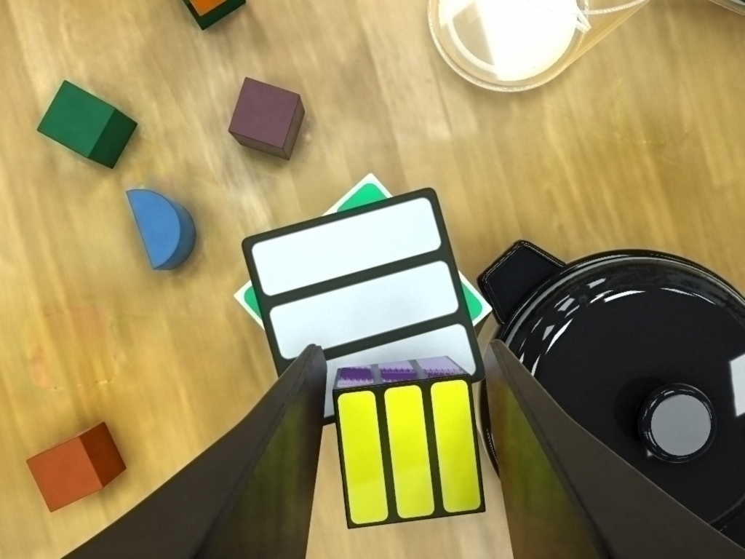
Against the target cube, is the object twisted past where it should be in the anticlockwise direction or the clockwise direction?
clockwise
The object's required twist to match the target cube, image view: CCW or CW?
CCW
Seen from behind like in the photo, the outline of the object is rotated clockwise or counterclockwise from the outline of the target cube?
clockwise
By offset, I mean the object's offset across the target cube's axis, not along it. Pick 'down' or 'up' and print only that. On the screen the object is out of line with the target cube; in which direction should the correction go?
up
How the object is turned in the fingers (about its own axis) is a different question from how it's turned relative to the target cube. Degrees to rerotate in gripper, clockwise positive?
+4.8°
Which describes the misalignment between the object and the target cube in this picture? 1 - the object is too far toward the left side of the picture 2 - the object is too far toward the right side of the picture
2
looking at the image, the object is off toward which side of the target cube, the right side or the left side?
the right side
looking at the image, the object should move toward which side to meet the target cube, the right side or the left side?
the left side
